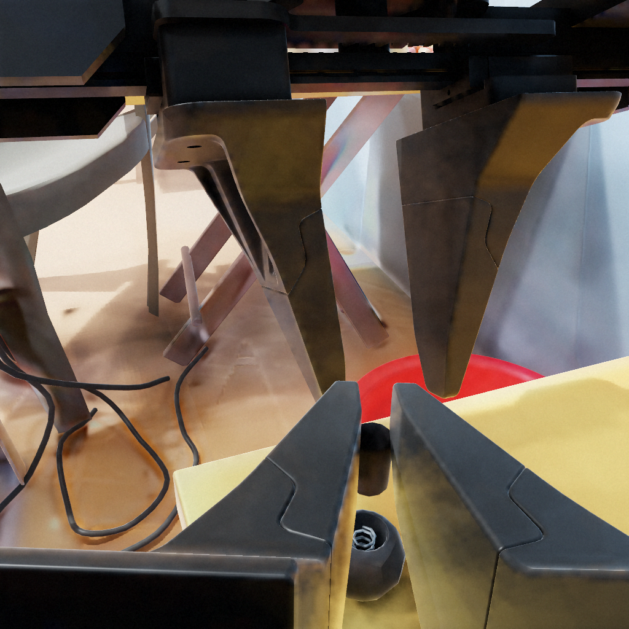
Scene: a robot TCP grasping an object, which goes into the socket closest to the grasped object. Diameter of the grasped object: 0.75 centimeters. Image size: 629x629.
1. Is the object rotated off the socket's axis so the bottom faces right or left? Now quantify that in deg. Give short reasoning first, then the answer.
Bottom at x=368, y=481
10 mm back along its center line: x=371, y=445
If it were straight, that would be at x=372, y=443
The difference has a component of 0.3 px left
At about 5.46 px/mm, that's 0.3 / 5.46 = 0.1 mm
Its top leans asin(0.1 / 10) = 1° that way, so its bottom points right
Answer: 1° right
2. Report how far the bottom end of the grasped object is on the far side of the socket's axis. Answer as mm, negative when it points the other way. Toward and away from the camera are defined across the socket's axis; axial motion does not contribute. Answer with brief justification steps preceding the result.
Bottom at x=368, y=481, socket at x=364, y=531
Gap along the axis ≈ 13.7 mm
Pushed straight in, it lands at x=363, y=529
Its miss has a component of 1.8 px to the far side
Scale that way ≈ 3.98 px/mm
Offset = 1.8 / 3.98 = 0.5 mm
Answer: 0.5
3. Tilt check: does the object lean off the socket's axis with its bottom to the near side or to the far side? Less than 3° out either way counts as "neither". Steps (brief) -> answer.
If it were straight, the object would be seen about 44° from end-on
It's seen about 40° from end-on
Its top leans 44 - 40 = 4° to the near side, so its bottom points to the far side
Answer: Far side
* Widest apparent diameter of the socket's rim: 45 px
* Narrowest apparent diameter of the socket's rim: 36 px
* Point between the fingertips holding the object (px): x=369, y=409
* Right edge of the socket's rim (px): x=387, y=534
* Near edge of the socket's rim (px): x=363, y=549
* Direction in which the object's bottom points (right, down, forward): [-0.01, 0.82, 0.57]
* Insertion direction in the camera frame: [-0.03, 0.86, 0.52]
